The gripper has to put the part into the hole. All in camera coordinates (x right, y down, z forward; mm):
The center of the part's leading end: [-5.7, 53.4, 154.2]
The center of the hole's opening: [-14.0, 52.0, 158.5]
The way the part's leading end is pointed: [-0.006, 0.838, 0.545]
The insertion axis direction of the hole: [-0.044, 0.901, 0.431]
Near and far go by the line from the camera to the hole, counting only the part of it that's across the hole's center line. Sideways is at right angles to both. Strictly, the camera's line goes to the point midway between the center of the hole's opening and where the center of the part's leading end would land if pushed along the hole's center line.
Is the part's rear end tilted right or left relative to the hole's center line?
left
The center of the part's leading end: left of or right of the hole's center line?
right
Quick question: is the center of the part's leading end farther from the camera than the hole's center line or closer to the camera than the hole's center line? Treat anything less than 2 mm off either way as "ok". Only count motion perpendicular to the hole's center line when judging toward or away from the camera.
closer
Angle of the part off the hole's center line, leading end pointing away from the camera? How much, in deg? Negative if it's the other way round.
+7
